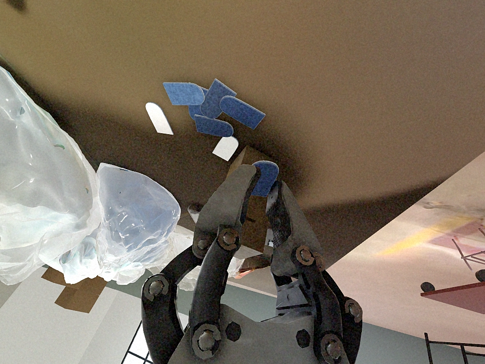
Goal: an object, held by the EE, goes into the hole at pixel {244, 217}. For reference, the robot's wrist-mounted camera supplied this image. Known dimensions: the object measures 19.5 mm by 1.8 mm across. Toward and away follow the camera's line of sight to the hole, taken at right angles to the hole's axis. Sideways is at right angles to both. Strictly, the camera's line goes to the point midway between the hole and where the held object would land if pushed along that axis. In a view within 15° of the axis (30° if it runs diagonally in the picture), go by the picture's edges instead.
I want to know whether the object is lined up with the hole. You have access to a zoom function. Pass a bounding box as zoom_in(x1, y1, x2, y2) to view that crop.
zoom_in(180, 150, 290, 260)
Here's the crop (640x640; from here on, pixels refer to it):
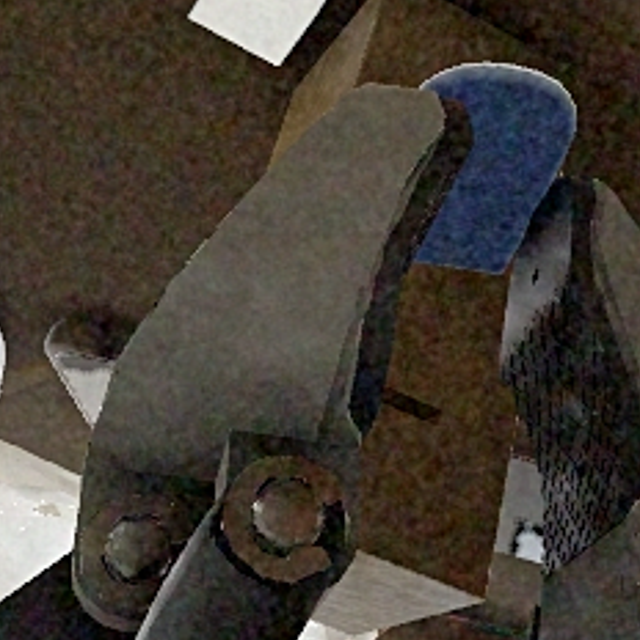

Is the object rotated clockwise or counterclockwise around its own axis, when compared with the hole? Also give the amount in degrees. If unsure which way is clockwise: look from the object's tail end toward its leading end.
Counterclockwise, 9 degrees

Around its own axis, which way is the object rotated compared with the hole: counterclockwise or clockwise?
Counterclockwise

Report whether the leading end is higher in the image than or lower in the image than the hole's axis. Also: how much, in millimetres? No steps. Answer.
Higher, 10.6 mm

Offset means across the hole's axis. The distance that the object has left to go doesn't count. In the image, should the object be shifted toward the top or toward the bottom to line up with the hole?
Toward the bottom

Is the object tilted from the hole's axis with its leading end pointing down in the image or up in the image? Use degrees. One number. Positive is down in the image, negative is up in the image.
14

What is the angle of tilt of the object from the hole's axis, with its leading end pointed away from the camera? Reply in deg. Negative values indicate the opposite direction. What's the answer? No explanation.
7
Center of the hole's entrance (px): [377, 391]
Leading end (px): [426, 258]
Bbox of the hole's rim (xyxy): [311, 355, 441, 426]
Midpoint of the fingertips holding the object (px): [468, 157]
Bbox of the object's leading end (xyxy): [348, 239, 502, 276]
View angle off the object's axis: 33 degrees
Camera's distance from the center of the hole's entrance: 17.0 cm
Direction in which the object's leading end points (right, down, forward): [-0.19, 0.55, 0.81]
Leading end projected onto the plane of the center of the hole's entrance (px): [339, 325]
